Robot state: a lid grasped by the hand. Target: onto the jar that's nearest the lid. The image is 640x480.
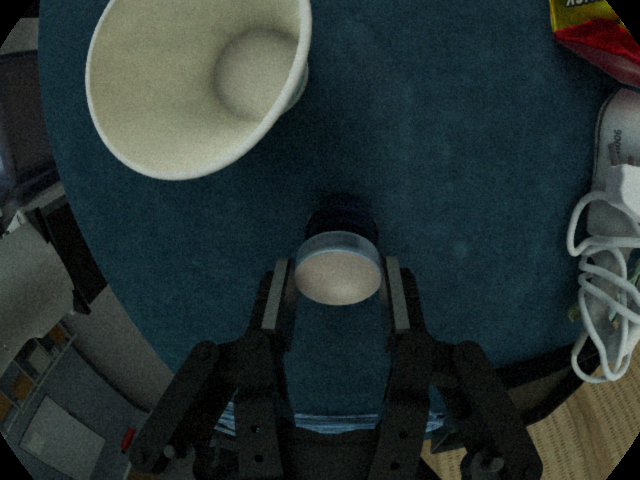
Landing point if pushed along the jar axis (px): [338, 249]
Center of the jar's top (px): [341, 249]
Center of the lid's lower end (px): [338, 262]

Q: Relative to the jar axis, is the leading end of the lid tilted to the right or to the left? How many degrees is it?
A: 1° left
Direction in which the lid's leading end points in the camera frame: [0.06, -0.68, 0.73]
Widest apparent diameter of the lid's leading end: 83 px
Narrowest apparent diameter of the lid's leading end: 56 px
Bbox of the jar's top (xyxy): [307, 218, 375, 276]
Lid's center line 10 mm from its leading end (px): [337, 278]
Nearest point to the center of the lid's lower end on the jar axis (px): [341, 262]
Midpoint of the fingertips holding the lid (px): [337, 279]

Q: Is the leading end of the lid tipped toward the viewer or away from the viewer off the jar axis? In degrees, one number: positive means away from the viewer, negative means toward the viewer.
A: -12

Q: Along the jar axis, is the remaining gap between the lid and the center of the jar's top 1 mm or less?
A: No
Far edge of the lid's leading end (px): [337, 287]
